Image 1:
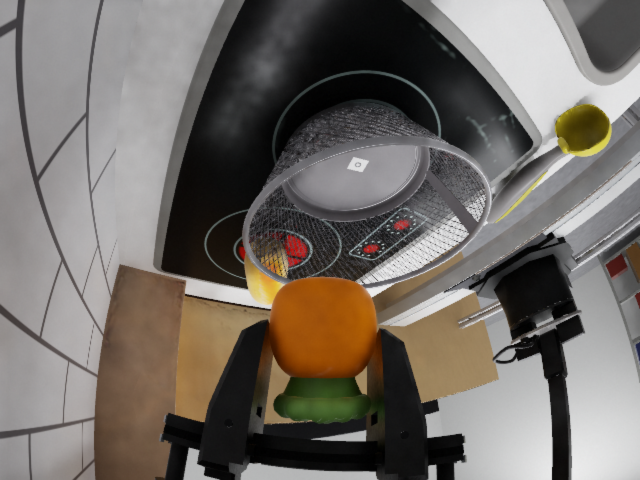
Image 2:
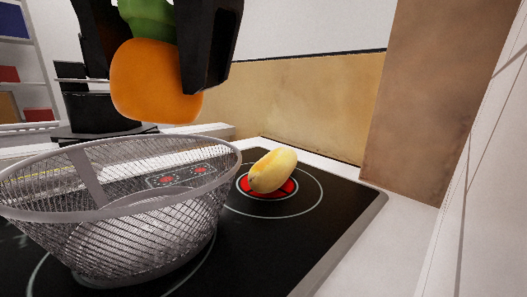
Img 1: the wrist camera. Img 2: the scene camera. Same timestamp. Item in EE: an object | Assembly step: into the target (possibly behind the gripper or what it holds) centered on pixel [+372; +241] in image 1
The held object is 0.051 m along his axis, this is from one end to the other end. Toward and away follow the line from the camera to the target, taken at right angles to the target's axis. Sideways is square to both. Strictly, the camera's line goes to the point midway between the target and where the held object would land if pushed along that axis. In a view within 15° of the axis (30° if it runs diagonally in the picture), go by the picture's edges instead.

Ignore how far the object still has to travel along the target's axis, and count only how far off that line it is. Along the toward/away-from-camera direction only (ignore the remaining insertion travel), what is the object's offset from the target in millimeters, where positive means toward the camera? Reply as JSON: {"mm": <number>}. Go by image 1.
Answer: {"mm": 16}
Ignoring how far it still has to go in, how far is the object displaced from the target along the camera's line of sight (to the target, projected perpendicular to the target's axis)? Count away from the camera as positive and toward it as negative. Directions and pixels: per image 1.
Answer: -16 mm
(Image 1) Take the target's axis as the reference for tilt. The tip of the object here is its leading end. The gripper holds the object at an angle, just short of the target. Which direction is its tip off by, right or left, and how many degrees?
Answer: Right, 6.3 degrees
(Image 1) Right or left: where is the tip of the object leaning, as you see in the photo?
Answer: right
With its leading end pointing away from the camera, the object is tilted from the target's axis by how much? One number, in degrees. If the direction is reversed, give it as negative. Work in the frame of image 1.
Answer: -6.9
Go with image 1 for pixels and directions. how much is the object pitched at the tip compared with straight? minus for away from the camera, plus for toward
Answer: +6.9°
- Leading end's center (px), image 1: (323, 287)
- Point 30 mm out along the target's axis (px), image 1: (384, 299)
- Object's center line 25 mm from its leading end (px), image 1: (322, 351)
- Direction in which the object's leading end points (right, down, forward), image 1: [0.01, -0.90, 0.44]
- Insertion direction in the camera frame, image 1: [-0.08, -0.82, 0.56]
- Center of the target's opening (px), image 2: (143, 155)
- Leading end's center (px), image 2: (159, 120)
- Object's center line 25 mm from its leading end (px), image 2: (162, 68)
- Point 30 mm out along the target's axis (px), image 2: (136, 108)
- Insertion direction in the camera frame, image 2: [-0.04, 0.95, 0.32]
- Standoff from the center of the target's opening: 27 mm
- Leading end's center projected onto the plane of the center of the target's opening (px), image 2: (166, 168)
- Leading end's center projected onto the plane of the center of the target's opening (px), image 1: (317, 231)
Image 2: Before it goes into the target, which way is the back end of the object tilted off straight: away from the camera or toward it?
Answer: The back end is tilted 1.9° away from the camera.
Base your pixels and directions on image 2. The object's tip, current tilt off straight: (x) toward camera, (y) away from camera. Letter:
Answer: x
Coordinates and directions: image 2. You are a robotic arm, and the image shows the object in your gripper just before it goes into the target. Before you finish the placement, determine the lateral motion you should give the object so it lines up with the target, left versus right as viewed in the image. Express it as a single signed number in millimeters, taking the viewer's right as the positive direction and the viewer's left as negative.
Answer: -10 mm
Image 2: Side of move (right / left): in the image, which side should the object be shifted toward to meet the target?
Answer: Left
